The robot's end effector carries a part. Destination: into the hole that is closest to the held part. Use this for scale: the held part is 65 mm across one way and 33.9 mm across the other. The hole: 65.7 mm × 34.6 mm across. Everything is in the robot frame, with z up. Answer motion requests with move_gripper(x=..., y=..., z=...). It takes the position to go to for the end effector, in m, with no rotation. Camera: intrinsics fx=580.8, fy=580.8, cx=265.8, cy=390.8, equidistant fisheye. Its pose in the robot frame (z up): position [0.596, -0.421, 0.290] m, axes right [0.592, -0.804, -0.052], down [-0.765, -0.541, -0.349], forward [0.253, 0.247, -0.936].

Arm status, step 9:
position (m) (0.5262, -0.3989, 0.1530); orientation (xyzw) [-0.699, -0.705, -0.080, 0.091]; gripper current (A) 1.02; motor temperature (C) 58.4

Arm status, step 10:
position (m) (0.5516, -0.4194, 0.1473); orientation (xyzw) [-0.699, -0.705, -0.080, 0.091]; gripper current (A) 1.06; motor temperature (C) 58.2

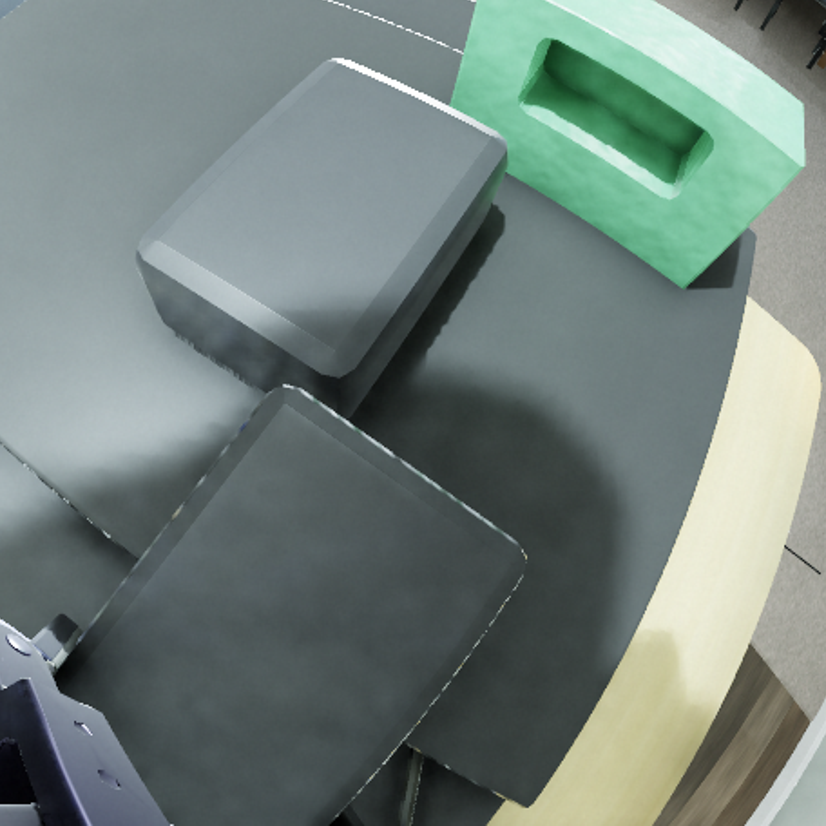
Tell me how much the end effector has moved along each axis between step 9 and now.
(0.0254, -0.0205, -0.0057)
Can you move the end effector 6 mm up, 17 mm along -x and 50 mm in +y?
move_gripper(x=0.5346, y=-0.3694, z=0.1533)
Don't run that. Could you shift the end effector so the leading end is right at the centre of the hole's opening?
move_gripper(x=0.6898, y=-0.4222, z=0.1545)
